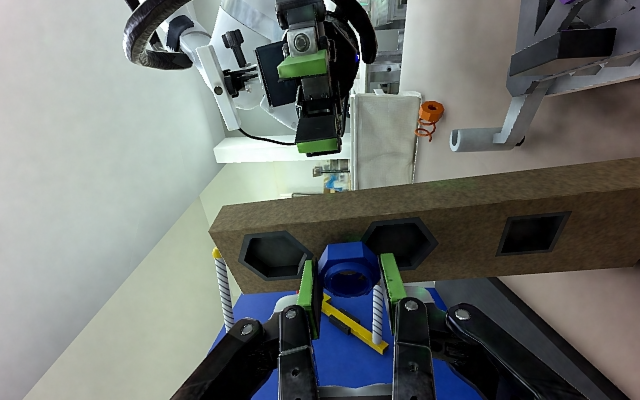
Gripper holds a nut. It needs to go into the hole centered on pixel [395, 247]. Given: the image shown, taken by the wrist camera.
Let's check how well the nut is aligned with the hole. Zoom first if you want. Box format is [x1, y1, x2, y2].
[220, 130, 490, 400]
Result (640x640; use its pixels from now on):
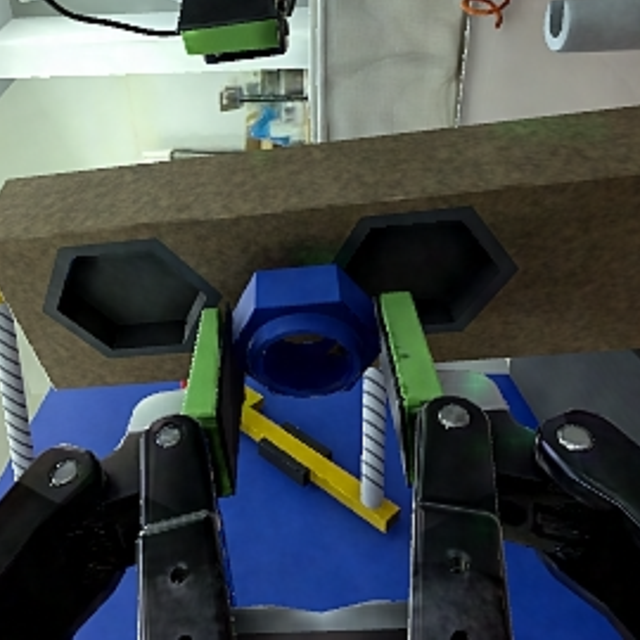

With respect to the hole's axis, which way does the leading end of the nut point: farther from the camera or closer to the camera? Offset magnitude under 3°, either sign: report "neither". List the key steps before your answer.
If it were straight, the nut would be seen about 49° from end-on
It's seen about 49° from end-on
Its back end leans 49 - 49 = 0°
So: neither

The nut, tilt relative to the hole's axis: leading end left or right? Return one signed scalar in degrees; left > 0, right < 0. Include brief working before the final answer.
Leading end at [302, 314]
10 mm back along its center line: [304, 345]
If it were straight, that would be at [304, 345]
The difference has a component of 0.1 px left
At about 4.06 px/mm, that's 0.1 / 4.06 = 0.0 mm
Its back end leans asin(0.0 / 10) = 0° that way
So: 0

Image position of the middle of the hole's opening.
[415, 278]

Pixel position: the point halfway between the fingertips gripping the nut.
[306, 330]

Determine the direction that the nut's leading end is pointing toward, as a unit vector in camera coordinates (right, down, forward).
[0.04, -0.57, 0.82]

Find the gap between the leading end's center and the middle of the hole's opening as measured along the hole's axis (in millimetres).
10.8

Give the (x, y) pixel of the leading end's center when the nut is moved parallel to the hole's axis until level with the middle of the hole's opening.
[300, 283]
